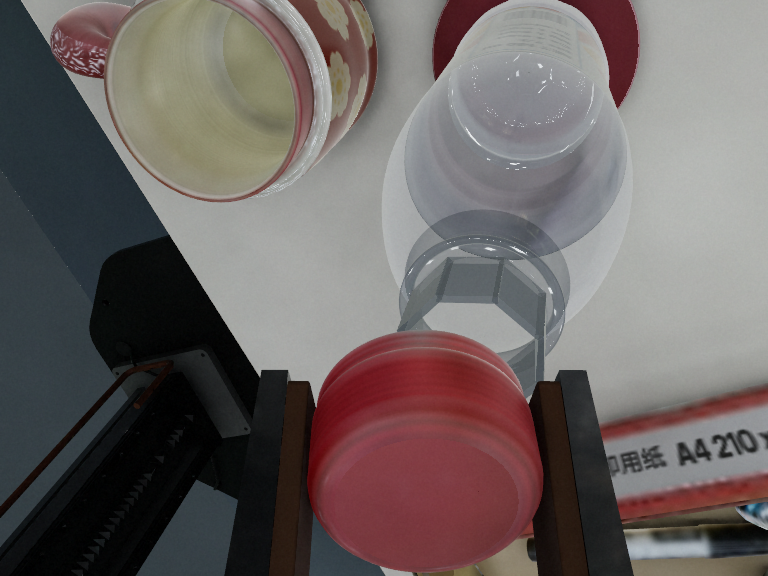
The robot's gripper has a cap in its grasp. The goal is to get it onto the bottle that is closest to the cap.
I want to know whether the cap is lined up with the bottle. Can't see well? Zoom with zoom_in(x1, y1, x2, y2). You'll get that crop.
zoom_in(250, 180, 610, 540)
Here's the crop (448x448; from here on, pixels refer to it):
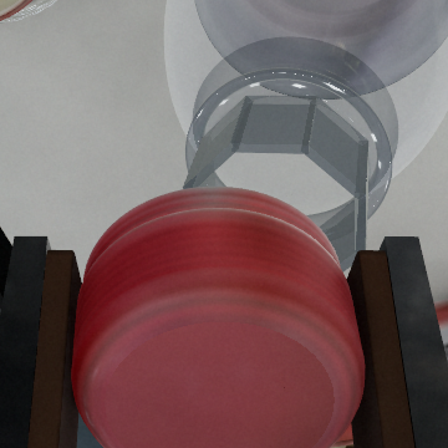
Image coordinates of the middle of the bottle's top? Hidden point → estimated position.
(273, 222)
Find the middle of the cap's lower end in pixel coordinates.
(212, 290)
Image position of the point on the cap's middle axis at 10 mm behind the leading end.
(215, 349)
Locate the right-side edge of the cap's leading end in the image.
(337, 305)
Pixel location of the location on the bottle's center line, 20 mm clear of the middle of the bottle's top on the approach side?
(252, 318)
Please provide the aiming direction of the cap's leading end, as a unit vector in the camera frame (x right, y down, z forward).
[0.01, -0.51, 0.86]
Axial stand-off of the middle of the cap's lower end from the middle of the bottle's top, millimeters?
18 mm
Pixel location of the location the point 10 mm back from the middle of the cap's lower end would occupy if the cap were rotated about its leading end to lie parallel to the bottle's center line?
(195, 347)
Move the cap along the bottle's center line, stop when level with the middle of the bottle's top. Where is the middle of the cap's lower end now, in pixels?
(235, 209)
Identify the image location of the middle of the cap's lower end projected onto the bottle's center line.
(255, 305)
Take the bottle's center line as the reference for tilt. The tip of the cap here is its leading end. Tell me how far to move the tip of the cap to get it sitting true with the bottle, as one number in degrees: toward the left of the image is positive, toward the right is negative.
-13°
